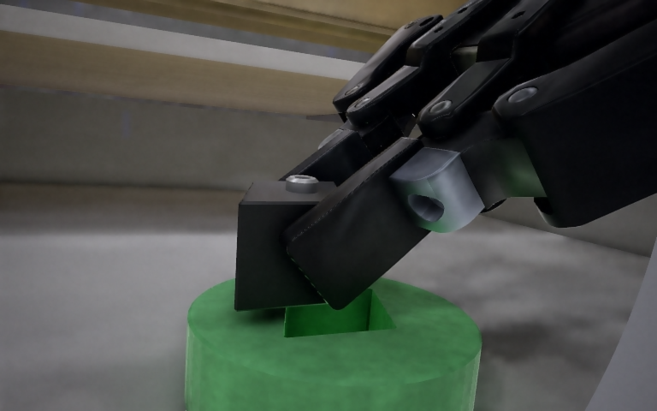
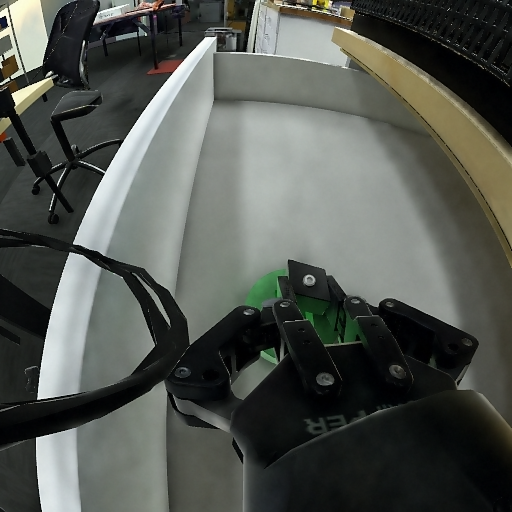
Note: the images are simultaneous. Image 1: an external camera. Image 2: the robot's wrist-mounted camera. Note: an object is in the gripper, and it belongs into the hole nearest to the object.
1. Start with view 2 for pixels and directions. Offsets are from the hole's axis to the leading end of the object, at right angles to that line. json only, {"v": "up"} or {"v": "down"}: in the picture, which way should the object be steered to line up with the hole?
{"v": "down"}
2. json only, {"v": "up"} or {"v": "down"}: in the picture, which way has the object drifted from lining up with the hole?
{"v": "up"}
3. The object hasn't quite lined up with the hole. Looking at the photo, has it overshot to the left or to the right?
It has overshot to the right.
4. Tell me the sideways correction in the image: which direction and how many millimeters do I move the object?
Left, 5.7 mm
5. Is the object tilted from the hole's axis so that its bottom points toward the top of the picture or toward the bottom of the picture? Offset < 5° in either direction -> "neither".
neither
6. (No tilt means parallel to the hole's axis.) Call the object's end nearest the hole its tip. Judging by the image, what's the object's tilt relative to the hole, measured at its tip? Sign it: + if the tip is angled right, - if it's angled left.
5°
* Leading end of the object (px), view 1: (287, 285)
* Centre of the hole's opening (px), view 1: (334, 309)
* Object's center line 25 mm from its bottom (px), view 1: (294, 189)
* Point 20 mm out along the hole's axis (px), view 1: (341, 232)
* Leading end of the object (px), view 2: (302, 295)
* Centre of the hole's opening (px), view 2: (294, 312)
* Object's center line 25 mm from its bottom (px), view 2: (309, 279)
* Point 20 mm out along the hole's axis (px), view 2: (301, 302)
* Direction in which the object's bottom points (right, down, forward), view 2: [0.00, 0.54, 0.84]
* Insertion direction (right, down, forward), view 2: [-0.08, 0.52, 0.85]
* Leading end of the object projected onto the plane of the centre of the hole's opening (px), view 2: (301, 298)
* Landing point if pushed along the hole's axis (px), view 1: (286, 303)
